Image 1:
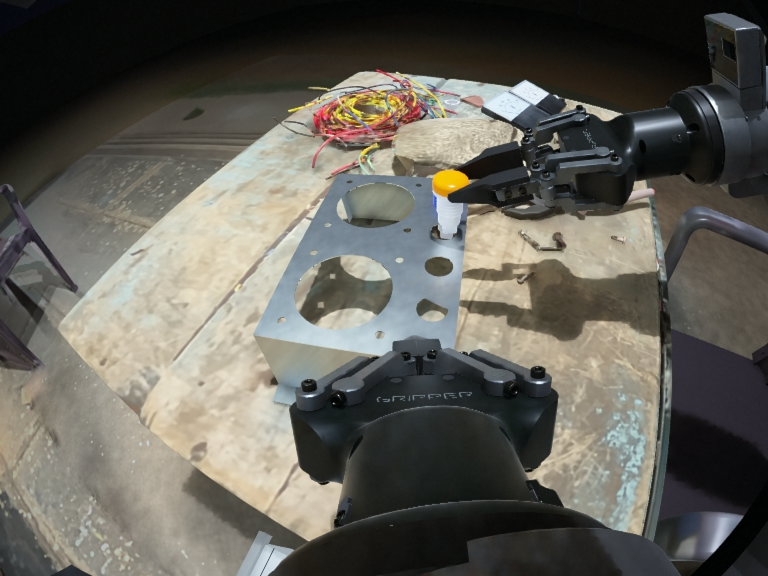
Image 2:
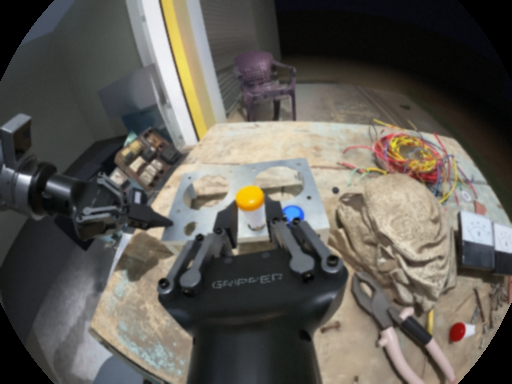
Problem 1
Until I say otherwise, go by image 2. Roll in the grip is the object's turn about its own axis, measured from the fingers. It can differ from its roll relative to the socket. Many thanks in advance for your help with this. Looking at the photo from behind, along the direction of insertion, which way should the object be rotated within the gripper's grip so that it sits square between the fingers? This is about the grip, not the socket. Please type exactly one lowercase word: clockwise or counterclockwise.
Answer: clockwise
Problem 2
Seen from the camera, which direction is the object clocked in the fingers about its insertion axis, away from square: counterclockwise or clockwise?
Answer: counterclockwise
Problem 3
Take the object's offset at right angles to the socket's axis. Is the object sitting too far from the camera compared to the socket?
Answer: No
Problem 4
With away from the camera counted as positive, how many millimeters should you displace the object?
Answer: 3.5 mm
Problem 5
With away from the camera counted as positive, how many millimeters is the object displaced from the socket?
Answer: -3.5 mm
